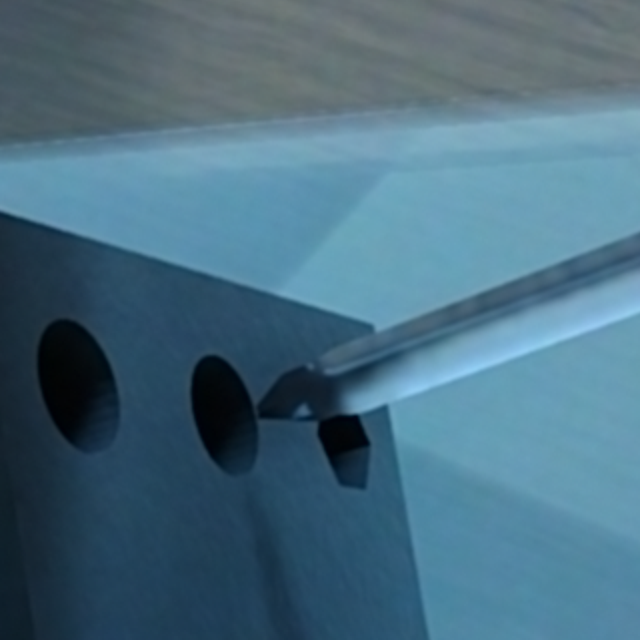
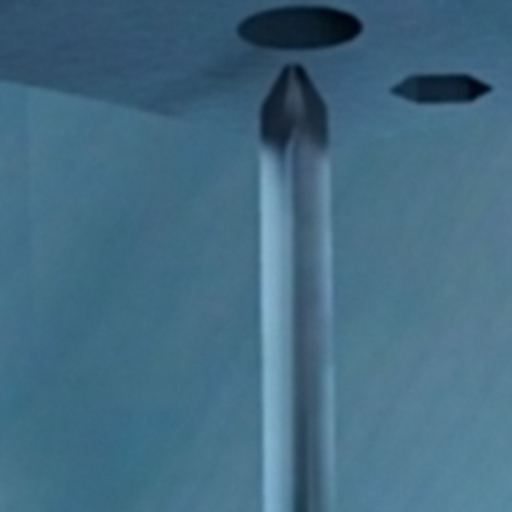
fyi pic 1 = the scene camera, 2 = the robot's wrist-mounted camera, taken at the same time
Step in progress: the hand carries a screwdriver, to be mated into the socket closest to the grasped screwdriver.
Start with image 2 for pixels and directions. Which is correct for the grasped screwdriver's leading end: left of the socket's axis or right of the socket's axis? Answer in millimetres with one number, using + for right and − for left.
-0.6
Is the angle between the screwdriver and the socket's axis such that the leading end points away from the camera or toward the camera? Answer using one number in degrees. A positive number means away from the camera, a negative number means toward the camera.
5
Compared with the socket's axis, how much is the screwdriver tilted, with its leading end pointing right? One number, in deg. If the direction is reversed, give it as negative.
1
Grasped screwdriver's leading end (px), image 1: x=260, y=413
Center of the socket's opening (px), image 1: x=225, y=416
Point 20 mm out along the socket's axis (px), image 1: x=471, y=344
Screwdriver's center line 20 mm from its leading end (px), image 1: x=498, y=324
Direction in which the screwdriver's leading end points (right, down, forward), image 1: [-0.81, 0.24, 0.53]
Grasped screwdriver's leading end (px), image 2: x=293, y=65
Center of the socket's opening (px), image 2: x=299, y=29
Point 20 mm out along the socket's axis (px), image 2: x=308, y=279
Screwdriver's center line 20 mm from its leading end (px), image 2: x=297, y=315
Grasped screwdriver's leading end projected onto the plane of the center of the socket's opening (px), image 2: x=291, y=30
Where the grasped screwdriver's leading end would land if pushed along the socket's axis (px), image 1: x=225, y=423
